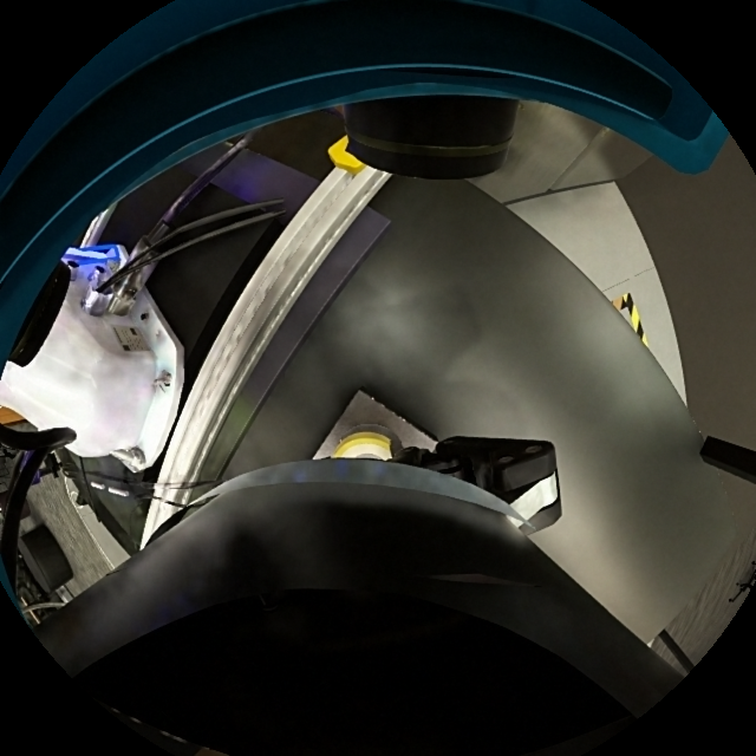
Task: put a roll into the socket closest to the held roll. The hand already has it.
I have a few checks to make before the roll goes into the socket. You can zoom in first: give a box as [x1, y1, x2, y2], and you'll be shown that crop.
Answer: [310, 380, 450, 520]
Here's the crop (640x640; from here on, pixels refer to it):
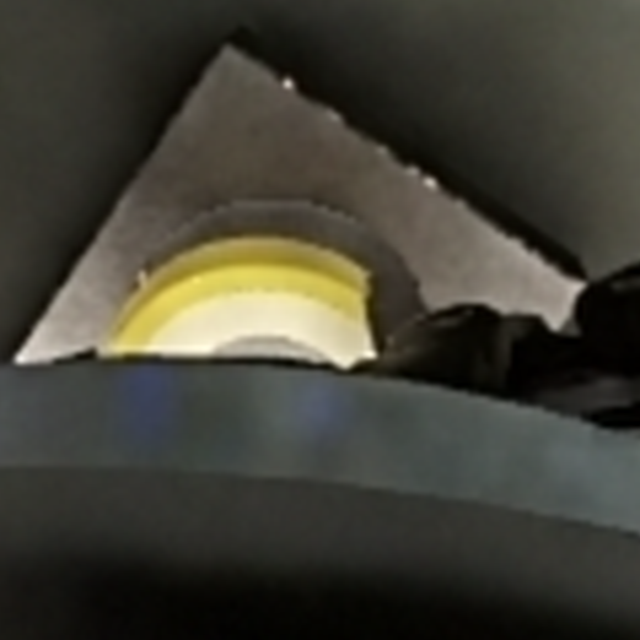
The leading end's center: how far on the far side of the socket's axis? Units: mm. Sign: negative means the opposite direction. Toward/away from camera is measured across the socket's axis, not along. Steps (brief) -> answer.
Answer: Leading end at (266, 374), socket at (279, 336)
Gap along the axis ≈ 14.9 mm
Pushed straight in, it lands at (277, 338)
Its miss has a component of 2.0 px away from the camera
Scale that way ≈ 6.33 px/mm
Offset = 2.0 / 6.33 = 0.3 mm
Answer: 0.3
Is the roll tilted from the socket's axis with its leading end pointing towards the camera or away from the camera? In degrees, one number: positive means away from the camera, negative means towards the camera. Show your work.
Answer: If it were straight, the roll would be seen about 22° from end-on
It's seen about 20° from end-on
Its rear end leans 22 - 20 = 2° towards the camera, so its leading end points away from the camera
Answer: 2
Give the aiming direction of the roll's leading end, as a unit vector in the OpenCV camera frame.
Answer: [-0.01, -0.07, 1.00]
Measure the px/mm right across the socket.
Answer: 6.8
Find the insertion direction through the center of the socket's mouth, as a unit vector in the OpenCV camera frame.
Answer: [0.07, -0.08, 0.99]
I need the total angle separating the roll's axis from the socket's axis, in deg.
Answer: 5
